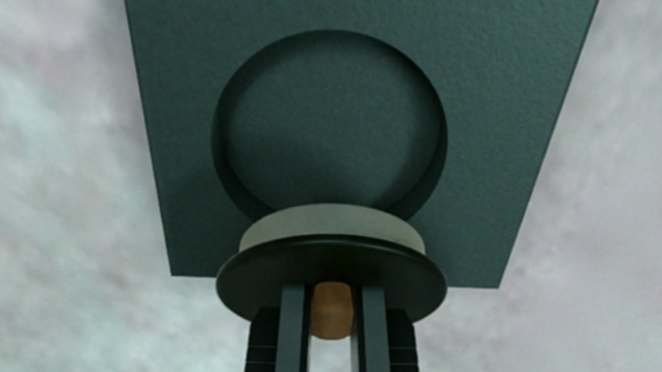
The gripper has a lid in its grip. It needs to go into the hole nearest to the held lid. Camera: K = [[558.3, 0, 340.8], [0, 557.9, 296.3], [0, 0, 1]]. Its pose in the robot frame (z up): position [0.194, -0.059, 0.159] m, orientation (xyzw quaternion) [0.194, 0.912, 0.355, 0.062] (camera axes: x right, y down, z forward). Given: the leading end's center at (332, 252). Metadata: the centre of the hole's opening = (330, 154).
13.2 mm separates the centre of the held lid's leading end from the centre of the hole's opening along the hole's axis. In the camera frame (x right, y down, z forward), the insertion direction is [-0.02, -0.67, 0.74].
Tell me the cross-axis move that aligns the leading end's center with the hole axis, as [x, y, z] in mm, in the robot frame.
[-8.6, -20.2, 0.0]

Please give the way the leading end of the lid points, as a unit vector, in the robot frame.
[-0.19, -0.36, -0.91]

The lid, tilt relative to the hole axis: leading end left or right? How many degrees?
right, 1.7°

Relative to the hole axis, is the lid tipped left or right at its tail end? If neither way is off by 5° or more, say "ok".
ok

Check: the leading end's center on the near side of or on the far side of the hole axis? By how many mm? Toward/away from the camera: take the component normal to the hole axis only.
far side, 22.0 mm

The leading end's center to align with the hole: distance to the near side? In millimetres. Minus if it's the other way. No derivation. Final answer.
22.0

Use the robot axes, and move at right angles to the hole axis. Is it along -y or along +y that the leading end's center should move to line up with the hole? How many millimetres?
-y, 20.2 mm

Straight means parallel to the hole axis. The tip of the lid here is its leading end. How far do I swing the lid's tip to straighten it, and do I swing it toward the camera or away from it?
24.1°, away from the camera

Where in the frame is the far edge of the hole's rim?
(332, 247)

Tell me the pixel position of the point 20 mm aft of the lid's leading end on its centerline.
(331, 322)

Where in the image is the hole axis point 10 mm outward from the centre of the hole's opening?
(330, 173)

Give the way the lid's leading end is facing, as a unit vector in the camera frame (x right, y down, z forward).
[0.00, -0.92, 0.40]

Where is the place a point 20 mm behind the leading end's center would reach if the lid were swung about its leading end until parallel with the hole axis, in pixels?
(333, 303)
